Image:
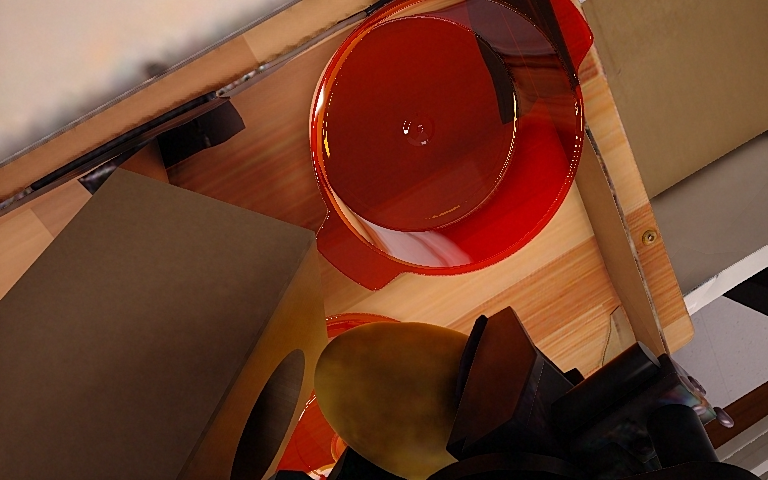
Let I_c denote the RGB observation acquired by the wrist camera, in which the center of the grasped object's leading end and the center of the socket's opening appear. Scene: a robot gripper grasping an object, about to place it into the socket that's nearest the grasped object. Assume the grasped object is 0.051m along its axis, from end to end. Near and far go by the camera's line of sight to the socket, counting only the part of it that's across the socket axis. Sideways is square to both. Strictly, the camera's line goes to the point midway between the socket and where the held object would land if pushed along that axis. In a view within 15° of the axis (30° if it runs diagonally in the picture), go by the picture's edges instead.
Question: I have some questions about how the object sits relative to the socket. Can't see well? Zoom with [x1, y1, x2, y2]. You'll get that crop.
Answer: [100, 40, 540, 480]
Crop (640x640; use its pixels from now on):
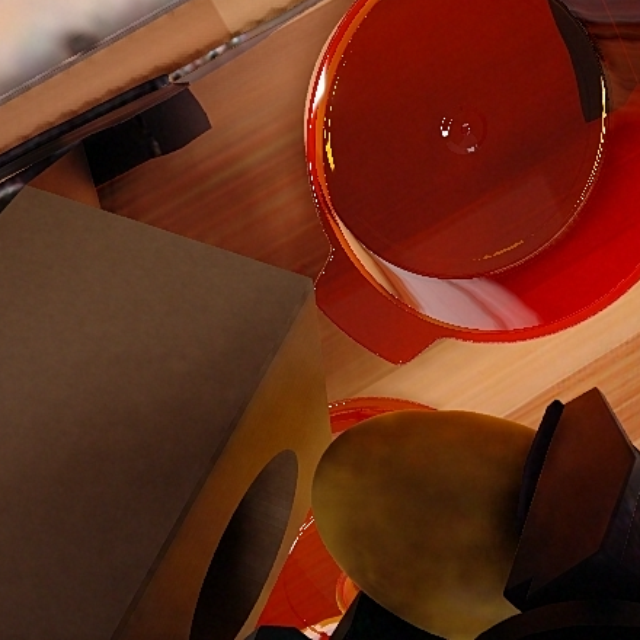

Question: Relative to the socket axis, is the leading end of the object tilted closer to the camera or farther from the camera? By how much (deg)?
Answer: Farther, 3 degrees
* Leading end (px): (318, 469)
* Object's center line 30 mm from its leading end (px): (501, 533)
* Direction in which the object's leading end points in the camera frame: [-0.94, -0.27, 0.22]
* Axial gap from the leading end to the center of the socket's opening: 5.4 mm
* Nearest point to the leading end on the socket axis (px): (280, 570)
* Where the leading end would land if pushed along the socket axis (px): (287, 458)
